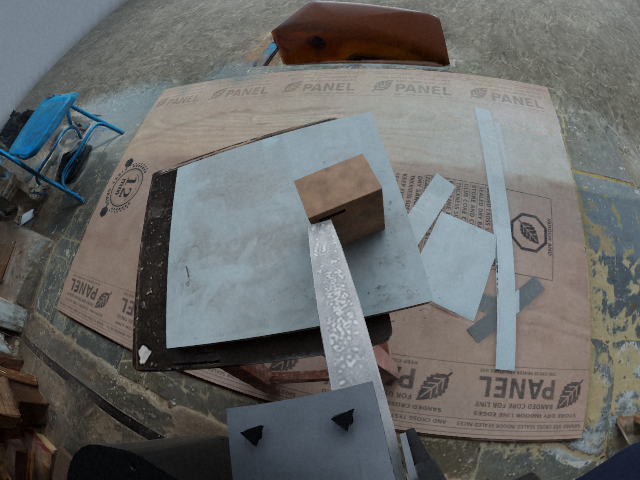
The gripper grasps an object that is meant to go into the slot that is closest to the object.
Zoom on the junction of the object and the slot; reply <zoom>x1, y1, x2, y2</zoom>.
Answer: <zoom>270, 190, 410, 330</zoom>
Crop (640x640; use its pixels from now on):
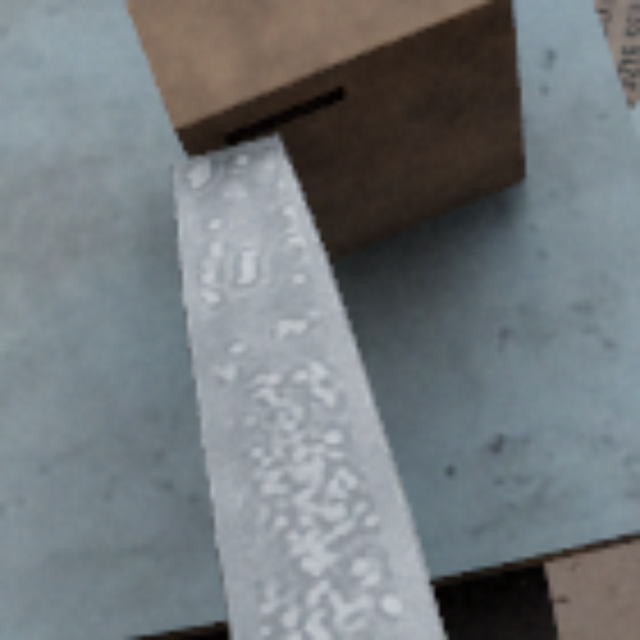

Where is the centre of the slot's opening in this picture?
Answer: [284, 116]

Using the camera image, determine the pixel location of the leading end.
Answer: [226, 155]

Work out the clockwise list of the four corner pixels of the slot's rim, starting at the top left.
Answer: [221, 135], [343, 85], [347, 98], [226, 147]

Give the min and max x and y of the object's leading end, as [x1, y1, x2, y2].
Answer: [169, 133, 284, 176]

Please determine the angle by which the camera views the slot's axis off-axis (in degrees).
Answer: 59

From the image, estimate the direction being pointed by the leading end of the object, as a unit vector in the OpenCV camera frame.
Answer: [-0.16, -0.69, 0.70]

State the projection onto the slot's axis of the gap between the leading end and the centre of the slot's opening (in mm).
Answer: 3.4

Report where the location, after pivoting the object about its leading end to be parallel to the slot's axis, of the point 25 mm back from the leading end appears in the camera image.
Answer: [275, 277]

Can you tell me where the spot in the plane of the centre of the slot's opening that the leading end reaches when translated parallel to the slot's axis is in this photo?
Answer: [220, 139]

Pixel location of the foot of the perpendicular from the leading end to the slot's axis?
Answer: [291, 132]

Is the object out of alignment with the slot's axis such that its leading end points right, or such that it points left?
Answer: Right

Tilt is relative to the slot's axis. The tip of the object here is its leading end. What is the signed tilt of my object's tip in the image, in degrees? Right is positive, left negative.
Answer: 5°

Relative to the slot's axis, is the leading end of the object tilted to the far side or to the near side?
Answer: Far side

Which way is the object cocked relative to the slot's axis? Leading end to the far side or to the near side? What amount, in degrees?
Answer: 17 deg to the far side
